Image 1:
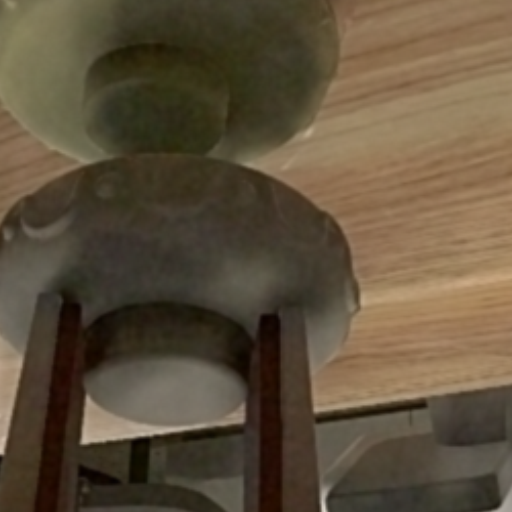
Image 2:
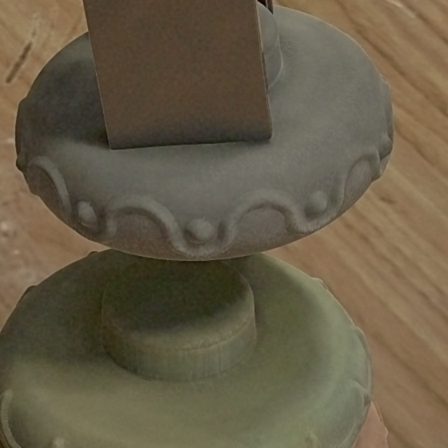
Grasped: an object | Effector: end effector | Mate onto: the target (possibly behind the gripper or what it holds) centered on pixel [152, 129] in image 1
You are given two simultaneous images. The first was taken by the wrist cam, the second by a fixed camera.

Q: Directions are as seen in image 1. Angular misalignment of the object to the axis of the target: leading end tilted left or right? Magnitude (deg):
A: 0 degrees

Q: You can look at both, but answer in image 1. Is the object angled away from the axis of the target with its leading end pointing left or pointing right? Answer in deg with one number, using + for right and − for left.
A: 0

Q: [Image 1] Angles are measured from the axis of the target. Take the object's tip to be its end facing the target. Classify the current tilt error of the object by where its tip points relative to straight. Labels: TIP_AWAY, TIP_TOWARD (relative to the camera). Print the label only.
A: TIP_AWAY

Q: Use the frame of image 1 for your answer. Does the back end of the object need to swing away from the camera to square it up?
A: Yes

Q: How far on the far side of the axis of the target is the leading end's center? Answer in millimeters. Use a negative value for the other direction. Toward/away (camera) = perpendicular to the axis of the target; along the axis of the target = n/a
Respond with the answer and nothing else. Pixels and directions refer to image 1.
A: 5

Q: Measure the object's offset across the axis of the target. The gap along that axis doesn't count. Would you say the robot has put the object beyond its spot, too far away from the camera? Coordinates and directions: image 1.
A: Yes
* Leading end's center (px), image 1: (173, 253)
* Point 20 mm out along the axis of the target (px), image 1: (144, 223)
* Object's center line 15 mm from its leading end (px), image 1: (169, 330)
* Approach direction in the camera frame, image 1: [0.05, -0.91, 0.42]
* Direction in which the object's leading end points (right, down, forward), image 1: [0.04, -0.88, 0.48]
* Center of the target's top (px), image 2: (178, 293)
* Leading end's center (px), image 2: (207, 166)
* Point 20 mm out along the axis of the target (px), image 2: (177, 197)
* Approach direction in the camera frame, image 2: [0.03, 0.82, 0.57]
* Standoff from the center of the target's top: 23 mm
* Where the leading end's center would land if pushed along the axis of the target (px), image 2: (207, 275)
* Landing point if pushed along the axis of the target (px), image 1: (180, 146)

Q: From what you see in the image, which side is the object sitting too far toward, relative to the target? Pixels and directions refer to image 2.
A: The right

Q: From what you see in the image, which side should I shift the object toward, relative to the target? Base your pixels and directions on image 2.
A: The left
